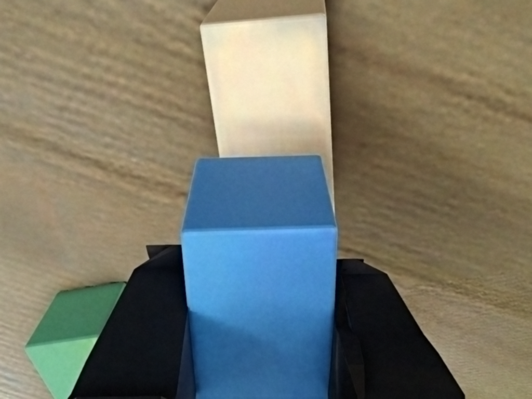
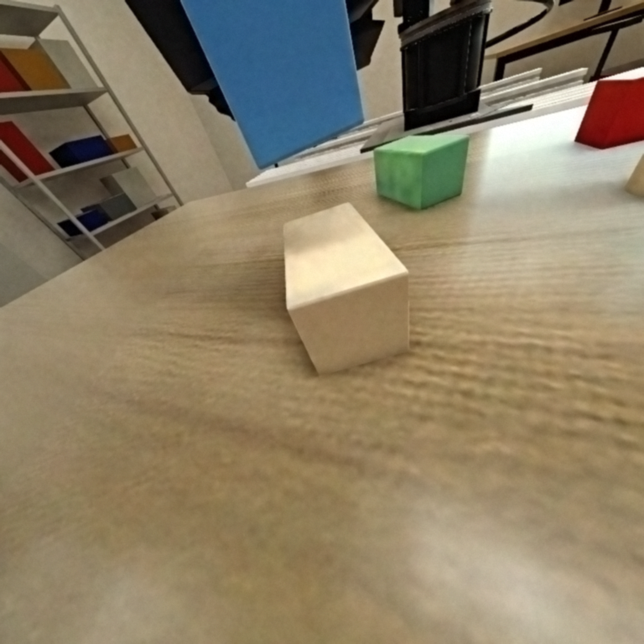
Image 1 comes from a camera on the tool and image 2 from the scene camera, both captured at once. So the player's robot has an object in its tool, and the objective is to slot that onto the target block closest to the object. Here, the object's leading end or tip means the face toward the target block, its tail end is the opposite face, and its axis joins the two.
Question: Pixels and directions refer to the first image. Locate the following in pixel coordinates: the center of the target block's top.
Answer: (273,138)
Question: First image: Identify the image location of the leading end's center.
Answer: (263,265)
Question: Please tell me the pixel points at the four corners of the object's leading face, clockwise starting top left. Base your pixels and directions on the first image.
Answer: (195,155), (328,153), (317,354), (210,355)
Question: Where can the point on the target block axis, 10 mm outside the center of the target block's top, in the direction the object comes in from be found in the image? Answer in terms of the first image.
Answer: (270,155)
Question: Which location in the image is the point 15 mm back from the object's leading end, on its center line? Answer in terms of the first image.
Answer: (263,307)
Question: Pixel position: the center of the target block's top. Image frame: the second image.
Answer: (326,239)
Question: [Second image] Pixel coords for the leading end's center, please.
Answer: (306,138)
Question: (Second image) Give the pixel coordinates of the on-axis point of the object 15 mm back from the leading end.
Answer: (286,74)
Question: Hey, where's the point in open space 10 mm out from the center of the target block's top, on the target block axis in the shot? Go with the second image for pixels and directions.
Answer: (318,207)
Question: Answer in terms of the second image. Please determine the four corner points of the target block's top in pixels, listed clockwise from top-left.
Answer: (282,222), (349,200), (411,269), (284,308)
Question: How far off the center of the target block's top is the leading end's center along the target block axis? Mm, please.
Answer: 24.7 mm
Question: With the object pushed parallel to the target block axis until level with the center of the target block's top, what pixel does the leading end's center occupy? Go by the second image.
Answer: (325,215)
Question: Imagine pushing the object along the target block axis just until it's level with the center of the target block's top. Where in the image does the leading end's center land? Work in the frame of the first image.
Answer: (269,211)
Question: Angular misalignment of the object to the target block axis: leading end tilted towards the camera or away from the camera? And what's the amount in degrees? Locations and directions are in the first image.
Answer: 1° away
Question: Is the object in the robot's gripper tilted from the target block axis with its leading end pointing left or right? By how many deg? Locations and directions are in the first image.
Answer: 5° left
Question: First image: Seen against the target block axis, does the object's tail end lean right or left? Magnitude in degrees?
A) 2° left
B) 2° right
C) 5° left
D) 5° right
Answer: D
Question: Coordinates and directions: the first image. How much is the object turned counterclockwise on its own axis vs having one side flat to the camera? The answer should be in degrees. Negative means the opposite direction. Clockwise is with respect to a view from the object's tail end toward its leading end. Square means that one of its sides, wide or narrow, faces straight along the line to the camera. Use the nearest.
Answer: 0
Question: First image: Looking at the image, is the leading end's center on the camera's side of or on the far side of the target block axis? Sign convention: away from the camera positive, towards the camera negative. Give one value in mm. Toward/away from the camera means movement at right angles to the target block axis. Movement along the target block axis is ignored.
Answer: 21.7
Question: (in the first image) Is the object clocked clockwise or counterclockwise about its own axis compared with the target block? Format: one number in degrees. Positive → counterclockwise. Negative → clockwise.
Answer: -5
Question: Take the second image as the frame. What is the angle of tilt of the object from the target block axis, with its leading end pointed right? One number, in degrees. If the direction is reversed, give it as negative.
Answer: 5
